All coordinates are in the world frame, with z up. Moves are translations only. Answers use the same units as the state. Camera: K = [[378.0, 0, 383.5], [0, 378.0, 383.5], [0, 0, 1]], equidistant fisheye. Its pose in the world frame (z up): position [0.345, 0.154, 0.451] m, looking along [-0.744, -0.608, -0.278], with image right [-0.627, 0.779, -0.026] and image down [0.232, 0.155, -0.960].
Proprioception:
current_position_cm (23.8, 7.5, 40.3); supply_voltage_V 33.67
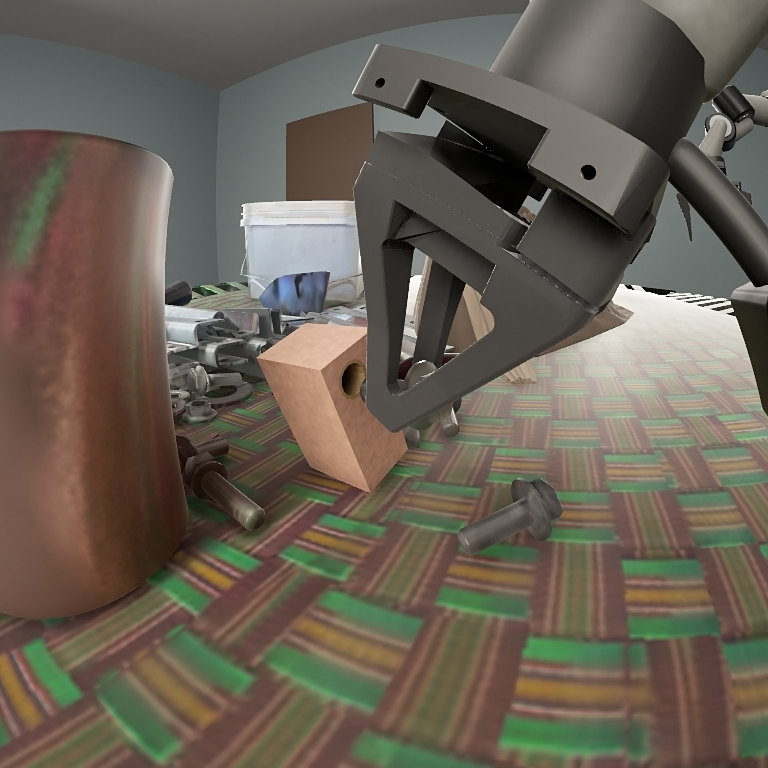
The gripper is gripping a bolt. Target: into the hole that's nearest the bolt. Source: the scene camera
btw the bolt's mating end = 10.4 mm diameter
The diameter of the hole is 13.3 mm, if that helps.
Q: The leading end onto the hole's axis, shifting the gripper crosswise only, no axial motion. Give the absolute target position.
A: (24.3, 7.5, 40.8)
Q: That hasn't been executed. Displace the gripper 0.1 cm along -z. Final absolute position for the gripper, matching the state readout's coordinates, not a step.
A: (23.8, 7.5, 40.2)
